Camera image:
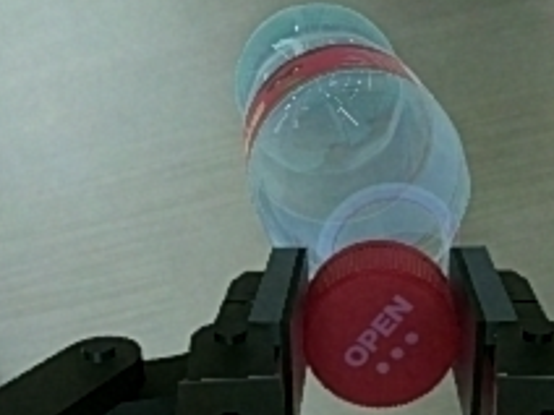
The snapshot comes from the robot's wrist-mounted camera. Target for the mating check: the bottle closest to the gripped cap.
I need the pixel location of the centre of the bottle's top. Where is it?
(389, 251)

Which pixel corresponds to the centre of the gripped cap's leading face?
(379, 309)

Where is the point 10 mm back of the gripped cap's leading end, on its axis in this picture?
(380, 332)

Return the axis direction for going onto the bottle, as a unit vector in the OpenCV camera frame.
[-0.15, -0.43, 0.89]

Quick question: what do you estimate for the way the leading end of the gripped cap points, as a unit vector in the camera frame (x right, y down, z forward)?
[0.02, -0.29, 0.96]

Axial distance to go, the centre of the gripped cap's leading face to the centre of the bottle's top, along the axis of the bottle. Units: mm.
22.7 mm

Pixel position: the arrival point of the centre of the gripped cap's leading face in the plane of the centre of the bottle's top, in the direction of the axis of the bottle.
(359, 254)

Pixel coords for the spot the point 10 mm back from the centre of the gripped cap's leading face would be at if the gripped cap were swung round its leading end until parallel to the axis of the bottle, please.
(389, 338)

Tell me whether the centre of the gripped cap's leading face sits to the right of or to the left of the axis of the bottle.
Left

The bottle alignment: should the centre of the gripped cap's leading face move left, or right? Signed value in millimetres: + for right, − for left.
6.4

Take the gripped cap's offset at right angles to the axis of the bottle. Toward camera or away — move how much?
2.3 mm away from the camera.

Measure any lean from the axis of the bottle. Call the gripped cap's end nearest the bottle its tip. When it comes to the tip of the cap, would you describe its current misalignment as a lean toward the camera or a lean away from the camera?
Away

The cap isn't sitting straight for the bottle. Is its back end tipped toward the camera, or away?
Toward

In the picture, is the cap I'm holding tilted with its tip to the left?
No
